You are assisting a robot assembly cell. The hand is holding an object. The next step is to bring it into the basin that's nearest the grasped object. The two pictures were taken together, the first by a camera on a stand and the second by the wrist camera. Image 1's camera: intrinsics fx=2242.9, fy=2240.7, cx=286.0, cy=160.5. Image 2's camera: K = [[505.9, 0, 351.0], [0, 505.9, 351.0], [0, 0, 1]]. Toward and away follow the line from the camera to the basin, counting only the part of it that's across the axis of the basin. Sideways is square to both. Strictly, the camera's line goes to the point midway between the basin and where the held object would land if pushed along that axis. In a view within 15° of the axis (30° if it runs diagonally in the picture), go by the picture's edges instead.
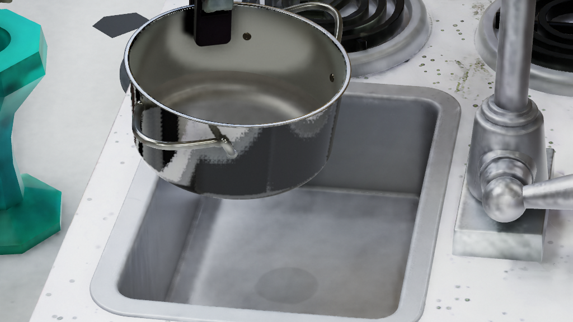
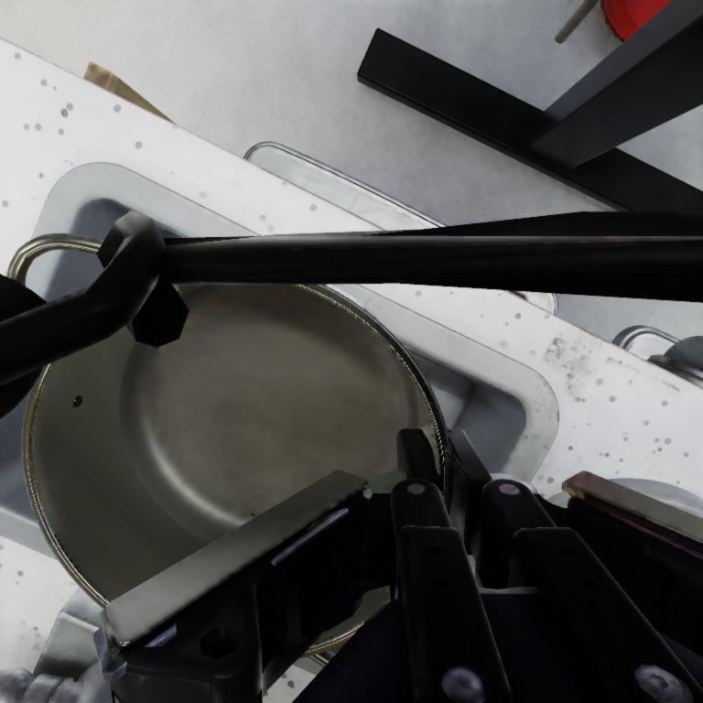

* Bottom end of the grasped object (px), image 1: (232, 147)
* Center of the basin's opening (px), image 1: (286, 192)
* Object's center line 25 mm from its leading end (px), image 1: (234, 113)
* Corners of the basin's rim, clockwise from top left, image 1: (191, 82), (442, 99), (396, 321), (109, 297)
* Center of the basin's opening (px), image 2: (246, 451)
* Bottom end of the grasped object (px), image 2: (275, 411)
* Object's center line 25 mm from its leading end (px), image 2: (260, 434)
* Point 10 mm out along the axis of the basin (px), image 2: (241, 459)
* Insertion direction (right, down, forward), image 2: [0.02, -0.16, 0.99]
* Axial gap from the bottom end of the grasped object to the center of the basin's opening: 2.53 cm
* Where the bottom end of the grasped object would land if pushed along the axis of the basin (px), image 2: (284, 396)
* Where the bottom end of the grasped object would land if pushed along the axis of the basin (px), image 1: (233, 183)
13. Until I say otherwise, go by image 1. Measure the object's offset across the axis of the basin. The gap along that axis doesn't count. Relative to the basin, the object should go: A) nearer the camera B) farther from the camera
A
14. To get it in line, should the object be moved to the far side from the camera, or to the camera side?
To the camera side, 11.5 mm.
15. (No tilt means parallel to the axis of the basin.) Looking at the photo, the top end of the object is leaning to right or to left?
right
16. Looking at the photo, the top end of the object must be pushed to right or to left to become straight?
left
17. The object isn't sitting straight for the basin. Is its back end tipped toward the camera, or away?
Toward
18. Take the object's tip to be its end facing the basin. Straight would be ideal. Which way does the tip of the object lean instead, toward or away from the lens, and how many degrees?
Away from the lens, 2°
